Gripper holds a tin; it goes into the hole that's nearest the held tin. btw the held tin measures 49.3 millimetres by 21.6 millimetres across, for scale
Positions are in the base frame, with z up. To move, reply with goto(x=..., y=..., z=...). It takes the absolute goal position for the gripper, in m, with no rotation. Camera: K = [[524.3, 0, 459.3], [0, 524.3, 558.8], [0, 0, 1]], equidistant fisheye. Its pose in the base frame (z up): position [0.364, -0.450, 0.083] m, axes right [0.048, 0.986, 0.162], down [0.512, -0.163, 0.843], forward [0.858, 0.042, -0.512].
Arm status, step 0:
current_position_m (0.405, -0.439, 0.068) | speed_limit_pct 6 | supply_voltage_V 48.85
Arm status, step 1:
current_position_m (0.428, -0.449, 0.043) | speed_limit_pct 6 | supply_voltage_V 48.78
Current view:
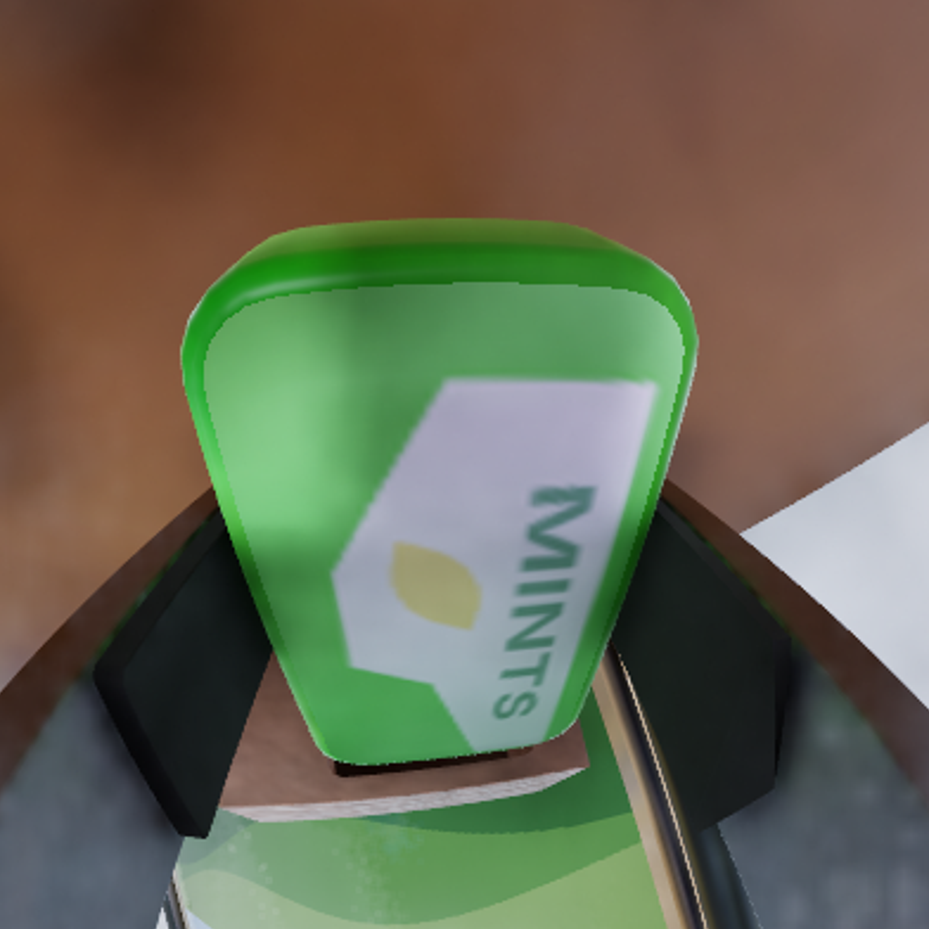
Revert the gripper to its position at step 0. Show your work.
Now at (0.428, -0.449, 0.043)
Move by (-0.023, 0.010, 0.025)
x: 0.428 - 0.023 = 0.405
y: -0.449 + 0.010 = -0.439
z: 0.043 + 0.025 = 0.068
Answer: goto(x=0.405, y=-0.439, z=0.068)
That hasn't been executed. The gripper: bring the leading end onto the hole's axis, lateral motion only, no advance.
goto(x=0.428, y=-0.449, z=0.038)
